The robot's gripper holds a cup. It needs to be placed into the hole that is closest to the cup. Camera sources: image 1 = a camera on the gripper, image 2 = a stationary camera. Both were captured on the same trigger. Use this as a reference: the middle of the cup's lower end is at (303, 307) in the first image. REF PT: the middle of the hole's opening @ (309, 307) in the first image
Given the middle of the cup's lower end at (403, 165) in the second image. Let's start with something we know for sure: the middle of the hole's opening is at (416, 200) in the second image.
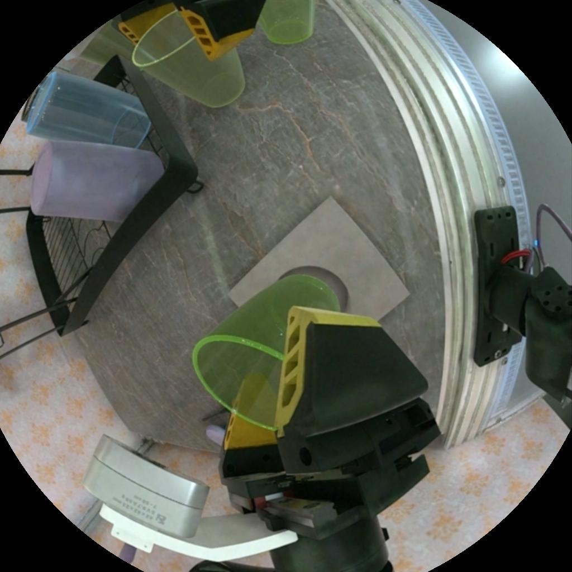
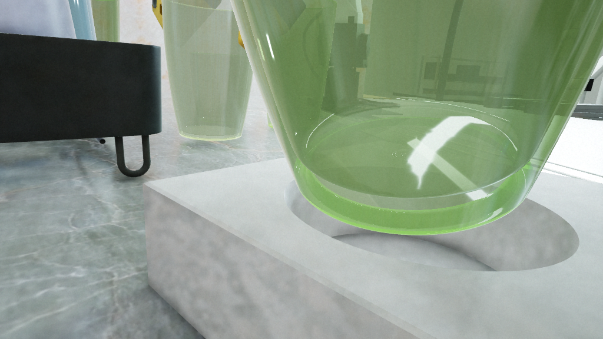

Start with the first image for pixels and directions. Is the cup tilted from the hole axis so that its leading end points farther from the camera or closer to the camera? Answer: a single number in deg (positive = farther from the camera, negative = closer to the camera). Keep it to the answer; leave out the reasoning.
-16
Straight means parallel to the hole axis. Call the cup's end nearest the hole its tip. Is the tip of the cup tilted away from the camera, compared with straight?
No
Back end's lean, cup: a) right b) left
b
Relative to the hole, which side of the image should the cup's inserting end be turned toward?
Left
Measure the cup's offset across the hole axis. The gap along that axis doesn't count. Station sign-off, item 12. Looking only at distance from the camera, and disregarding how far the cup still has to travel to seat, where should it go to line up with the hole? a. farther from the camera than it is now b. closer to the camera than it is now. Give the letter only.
a
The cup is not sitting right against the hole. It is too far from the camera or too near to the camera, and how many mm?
Too near to the camera, by 2 mm.
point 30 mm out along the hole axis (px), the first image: (306, 320)
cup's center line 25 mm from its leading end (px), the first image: (294, 325)
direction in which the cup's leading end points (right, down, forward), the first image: [0.35, -0.45, 0.82]
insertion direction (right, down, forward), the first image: [0.16, -0.24, 0.96]
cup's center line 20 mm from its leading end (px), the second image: (405, 97)
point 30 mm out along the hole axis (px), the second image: (432, 91)
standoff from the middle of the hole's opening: 9 mm
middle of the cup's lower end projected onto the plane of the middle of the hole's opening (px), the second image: (399, 196)
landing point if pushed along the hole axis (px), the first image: (304, 304)
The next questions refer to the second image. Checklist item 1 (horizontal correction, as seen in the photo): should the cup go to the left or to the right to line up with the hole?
Right
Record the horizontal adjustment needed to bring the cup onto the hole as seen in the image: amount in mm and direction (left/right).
5 mm right
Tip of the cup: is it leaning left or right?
Right.
